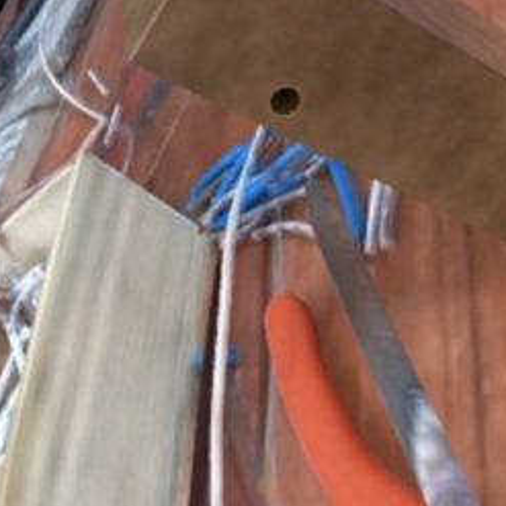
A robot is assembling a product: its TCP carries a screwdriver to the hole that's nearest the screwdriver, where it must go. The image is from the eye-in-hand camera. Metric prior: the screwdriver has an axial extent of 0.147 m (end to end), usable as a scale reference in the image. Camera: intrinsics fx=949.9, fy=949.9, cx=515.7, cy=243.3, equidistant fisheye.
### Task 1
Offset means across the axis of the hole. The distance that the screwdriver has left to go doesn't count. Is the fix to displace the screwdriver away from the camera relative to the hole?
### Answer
Yes

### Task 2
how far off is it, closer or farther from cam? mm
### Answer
closer, 5 mm

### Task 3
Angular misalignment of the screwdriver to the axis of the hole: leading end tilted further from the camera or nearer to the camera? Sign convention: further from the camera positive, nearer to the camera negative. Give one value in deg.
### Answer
+0.7

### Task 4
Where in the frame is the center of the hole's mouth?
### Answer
[285, 101]

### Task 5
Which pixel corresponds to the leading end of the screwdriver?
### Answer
[312, 185]

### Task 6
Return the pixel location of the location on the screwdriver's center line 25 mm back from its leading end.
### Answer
[361, 296]

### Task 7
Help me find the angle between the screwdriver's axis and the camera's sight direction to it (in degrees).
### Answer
33.1

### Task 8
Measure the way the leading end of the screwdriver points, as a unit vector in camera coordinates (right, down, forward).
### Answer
[-0.39, -0.55, 0.74]

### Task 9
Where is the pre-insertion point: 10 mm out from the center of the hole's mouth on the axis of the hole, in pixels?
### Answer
[296, 129]

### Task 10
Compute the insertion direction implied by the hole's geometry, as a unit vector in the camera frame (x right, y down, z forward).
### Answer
[-0.38, -0.56, 0.73]

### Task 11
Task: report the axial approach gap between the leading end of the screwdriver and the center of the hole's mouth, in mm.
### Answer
34

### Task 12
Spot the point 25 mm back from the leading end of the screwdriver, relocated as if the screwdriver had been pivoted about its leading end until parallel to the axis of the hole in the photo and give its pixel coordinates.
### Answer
[359, 299]

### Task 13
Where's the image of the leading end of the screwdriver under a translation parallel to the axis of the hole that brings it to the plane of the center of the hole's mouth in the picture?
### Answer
[269, 78]

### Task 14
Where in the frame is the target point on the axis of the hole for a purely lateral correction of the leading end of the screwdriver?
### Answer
[330, 211]
